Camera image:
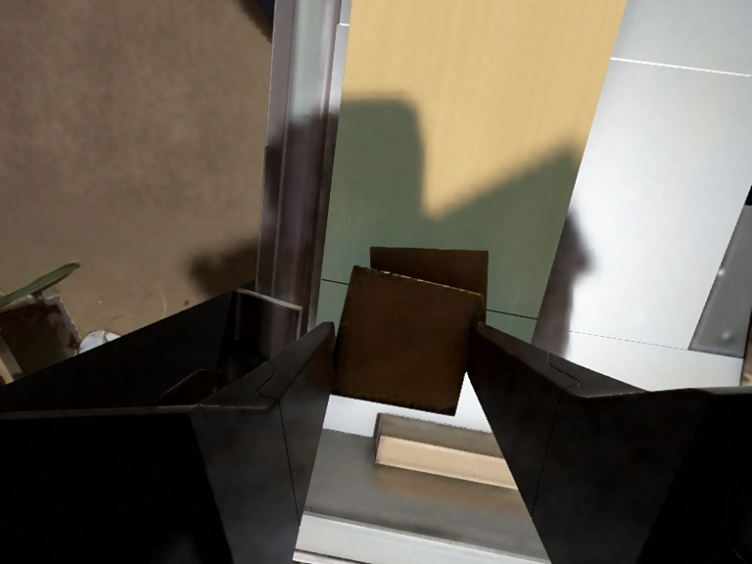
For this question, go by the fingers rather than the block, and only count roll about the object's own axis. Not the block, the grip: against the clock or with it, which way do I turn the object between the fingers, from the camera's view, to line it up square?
against
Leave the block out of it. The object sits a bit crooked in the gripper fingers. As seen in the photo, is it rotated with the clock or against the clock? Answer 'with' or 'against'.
with
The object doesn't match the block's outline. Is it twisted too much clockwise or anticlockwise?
clockwise
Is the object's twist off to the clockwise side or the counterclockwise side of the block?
clockwise
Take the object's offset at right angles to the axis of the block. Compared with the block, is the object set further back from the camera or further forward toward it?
Further back
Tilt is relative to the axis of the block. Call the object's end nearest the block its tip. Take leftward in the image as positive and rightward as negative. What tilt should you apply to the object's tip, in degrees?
-4°
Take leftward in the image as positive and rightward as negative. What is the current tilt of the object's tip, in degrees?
4°
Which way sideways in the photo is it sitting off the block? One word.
left
